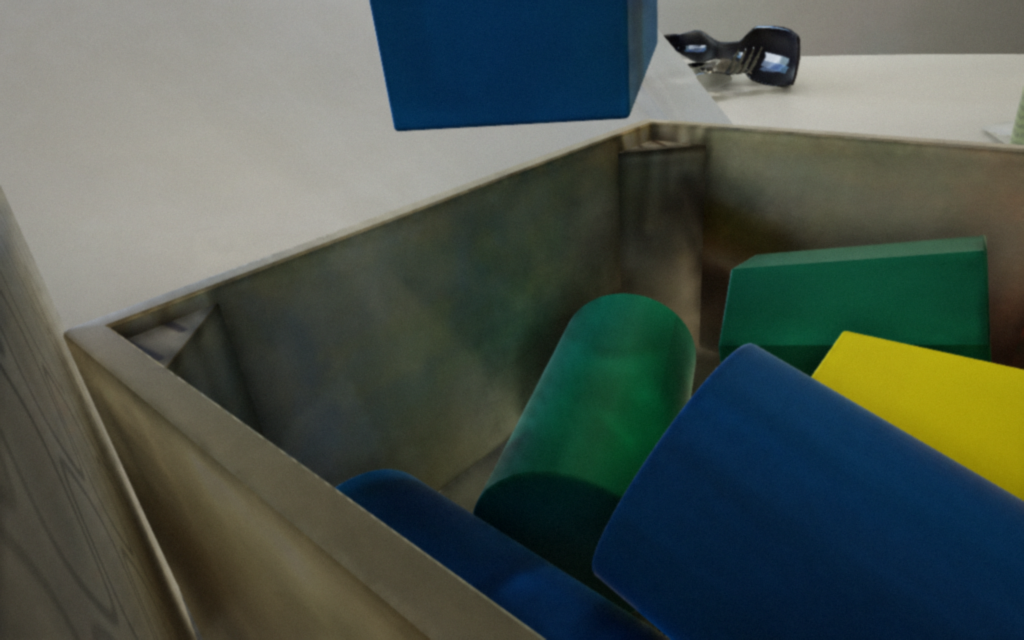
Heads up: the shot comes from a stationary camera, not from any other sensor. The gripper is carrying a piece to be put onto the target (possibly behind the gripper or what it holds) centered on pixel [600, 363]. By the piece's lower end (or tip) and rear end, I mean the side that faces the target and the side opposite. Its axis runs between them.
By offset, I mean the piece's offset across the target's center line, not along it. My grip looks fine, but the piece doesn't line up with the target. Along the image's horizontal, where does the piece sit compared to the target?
To the left of it.

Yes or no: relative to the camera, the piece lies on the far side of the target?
Yes

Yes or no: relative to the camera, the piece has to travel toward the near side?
Yes

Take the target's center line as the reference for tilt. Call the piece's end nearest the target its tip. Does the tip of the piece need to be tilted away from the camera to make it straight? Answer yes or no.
no

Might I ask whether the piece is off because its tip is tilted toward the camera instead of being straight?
No
